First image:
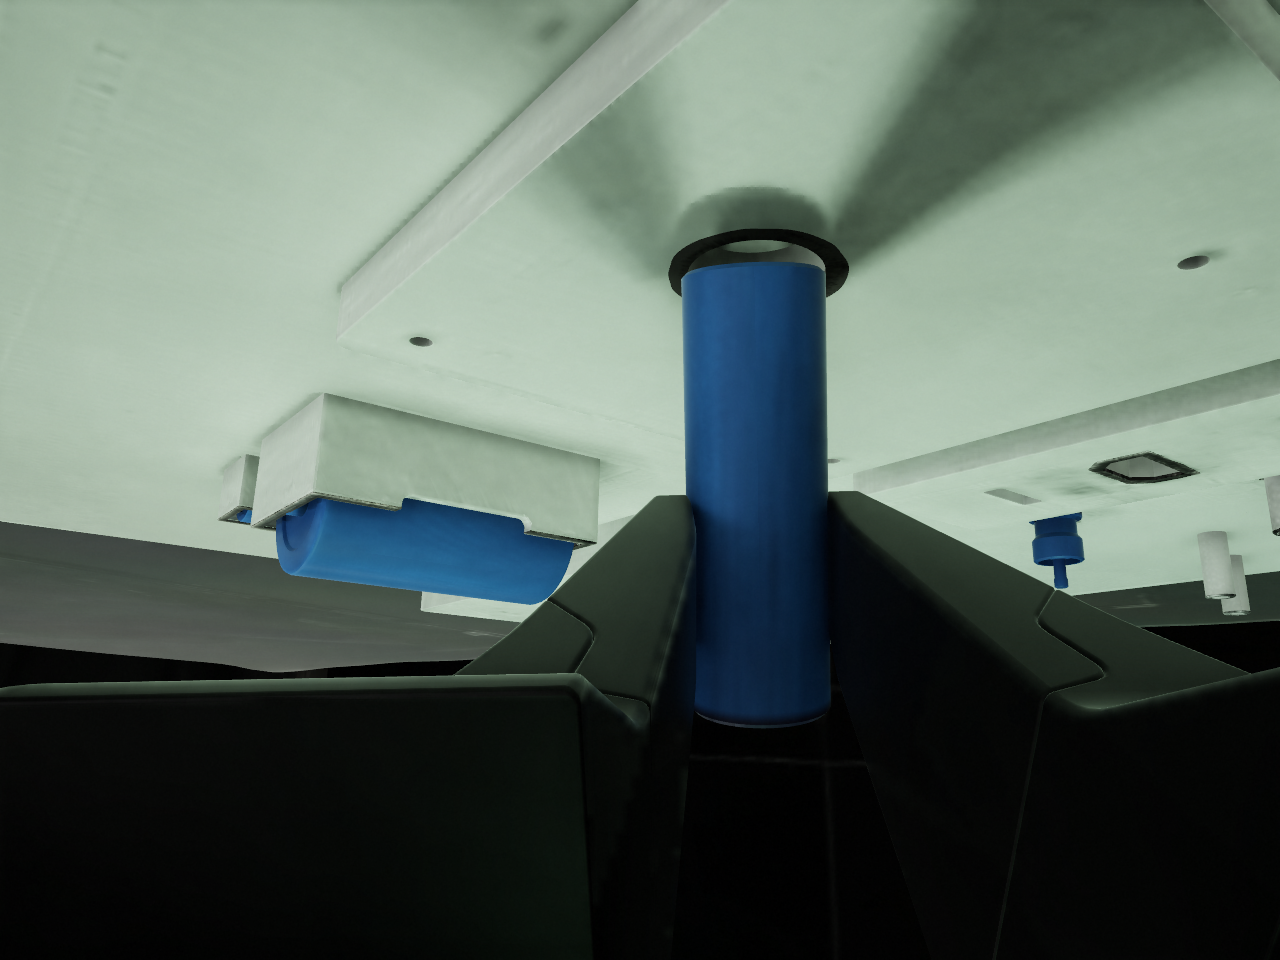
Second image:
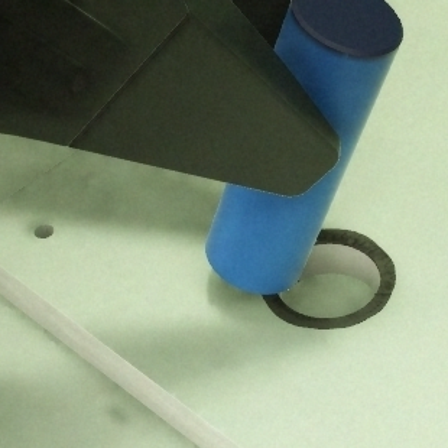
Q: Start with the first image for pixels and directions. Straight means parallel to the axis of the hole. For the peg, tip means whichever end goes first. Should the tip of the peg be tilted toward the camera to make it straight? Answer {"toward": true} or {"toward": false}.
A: {"toward": false}
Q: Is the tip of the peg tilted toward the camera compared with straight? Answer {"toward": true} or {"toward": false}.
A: {"toward": true}
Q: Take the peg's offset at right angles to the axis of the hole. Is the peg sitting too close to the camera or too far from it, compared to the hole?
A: Too close
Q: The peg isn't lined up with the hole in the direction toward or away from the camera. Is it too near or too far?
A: Too near
